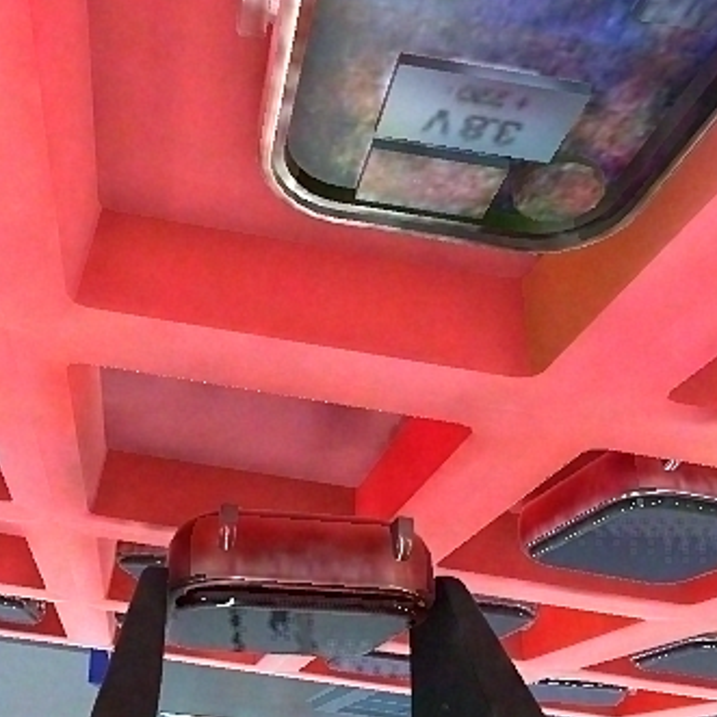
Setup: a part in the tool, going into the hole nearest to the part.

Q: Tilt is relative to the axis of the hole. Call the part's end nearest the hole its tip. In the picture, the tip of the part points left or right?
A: left

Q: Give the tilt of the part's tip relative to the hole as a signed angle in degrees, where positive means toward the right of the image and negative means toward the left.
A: -5°

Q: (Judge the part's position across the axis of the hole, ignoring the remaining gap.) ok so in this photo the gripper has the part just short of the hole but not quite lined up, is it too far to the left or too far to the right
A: too far to the right

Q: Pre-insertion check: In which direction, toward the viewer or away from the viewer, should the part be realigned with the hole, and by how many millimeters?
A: Away from the viewer, 6 mm

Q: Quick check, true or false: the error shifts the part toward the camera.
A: True

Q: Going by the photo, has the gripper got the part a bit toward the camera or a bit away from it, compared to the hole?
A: A bit toward the camera, 6 mm.
